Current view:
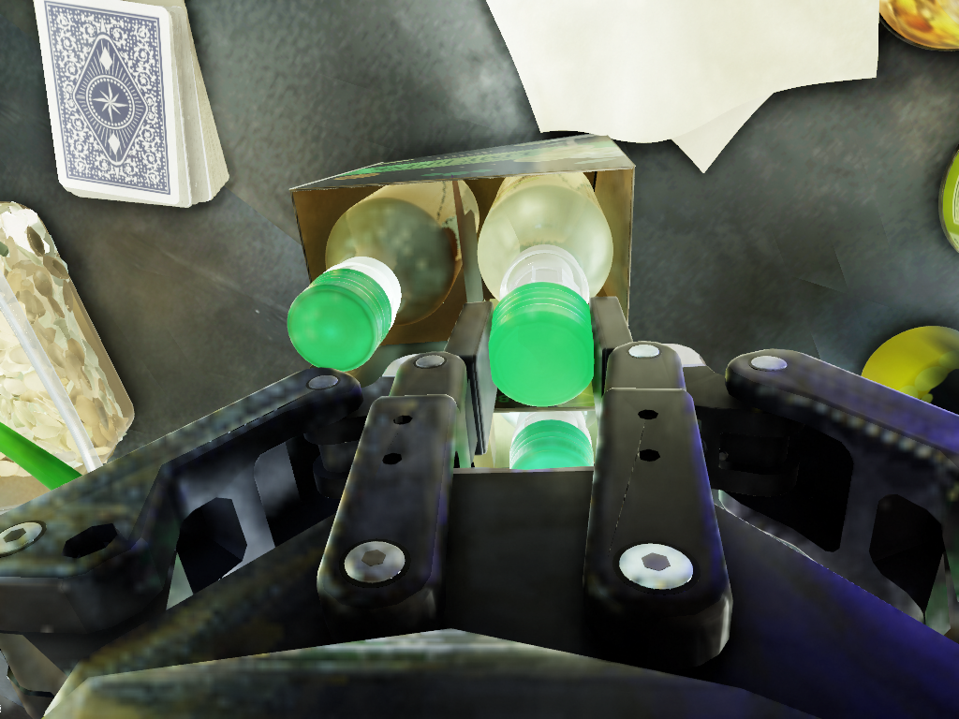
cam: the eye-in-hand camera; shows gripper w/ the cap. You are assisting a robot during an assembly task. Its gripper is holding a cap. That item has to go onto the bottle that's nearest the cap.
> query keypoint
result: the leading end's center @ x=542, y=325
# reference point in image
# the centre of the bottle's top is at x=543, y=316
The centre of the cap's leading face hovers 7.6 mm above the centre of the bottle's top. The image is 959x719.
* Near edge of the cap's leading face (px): x=543, y=279
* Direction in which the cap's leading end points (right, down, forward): [0.11, -0.52, 0.85]
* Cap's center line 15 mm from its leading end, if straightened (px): x=542, y=349
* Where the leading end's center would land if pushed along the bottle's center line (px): x=542, y=315
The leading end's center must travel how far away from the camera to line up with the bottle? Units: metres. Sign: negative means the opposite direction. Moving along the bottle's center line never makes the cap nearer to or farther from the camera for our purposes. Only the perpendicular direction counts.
0.000
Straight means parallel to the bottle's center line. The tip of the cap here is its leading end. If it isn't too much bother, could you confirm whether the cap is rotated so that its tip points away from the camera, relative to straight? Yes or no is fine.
No
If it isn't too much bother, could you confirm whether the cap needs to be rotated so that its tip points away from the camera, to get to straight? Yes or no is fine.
Yes
